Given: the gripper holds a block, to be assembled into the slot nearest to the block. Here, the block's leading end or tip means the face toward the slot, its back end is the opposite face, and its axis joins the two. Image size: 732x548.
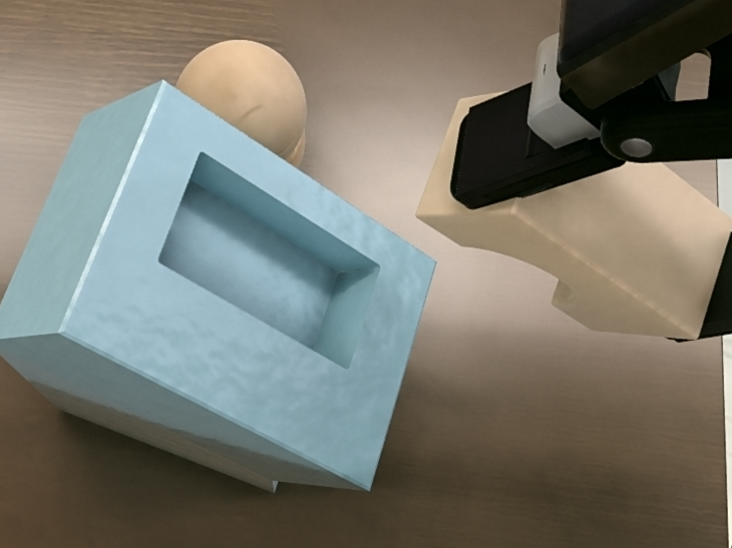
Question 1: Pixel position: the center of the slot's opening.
(276, 263)
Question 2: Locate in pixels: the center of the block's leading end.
(527, 219)
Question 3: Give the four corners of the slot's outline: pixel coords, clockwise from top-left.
(200, 150), (381, 265), (348, 370), (156, 261)
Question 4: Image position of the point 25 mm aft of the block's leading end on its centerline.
(615, 217)
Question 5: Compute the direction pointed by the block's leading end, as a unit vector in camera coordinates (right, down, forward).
[-0.50, 0.01, 0.86]
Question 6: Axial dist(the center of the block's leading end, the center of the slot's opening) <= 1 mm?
No
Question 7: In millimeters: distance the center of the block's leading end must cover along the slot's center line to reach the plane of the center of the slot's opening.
50 mm
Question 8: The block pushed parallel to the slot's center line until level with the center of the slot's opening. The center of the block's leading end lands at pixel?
(380, 243)
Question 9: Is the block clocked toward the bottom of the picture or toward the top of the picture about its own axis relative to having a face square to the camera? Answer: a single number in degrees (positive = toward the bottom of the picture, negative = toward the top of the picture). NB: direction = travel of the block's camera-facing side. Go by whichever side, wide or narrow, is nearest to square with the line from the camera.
-28
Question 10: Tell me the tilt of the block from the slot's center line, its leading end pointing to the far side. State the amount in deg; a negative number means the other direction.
+4
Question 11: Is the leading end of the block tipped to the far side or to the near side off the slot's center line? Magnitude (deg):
Far side, 4 degrees
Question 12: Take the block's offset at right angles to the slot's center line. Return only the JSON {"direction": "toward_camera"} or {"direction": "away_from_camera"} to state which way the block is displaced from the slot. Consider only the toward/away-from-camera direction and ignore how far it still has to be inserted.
{"direction": "away_from_camera"}
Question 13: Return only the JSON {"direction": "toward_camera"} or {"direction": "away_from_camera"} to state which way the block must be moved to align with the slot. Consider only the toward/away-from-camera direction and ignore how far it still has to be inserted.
{"direction": "toward_camera"}
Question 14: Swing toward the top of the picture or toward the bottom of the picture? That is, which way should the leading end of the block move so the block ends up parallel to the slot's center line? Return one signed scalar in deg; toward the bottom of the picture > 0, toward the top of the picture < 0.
+6
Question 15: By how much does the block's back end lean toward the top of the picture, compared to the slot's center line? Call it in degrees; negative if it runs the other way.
-6
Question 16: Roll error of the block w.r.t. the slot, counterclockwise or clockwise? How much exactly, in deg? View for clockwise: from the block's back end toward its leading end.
Counterclockwise, 1 degree
